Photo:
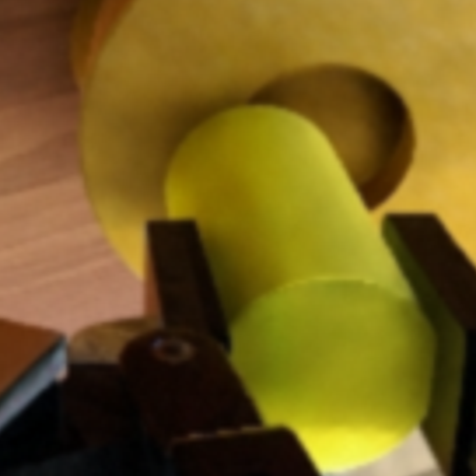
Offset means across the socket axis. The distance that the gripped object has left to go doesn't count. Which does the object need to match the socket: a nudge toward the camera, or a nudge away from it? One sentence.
It needs a nudge toward the camera.
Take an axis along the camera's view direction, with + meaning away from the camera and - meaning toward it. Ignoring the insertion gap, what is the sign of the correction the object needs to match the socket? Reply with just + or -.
-
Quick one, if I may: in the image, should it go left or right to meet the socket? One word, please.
right
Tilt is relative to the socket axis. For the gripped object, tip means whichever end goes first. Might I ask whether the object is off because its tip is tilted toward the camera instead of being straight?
No
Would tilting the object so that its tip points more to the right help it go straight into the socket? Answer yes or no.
yes
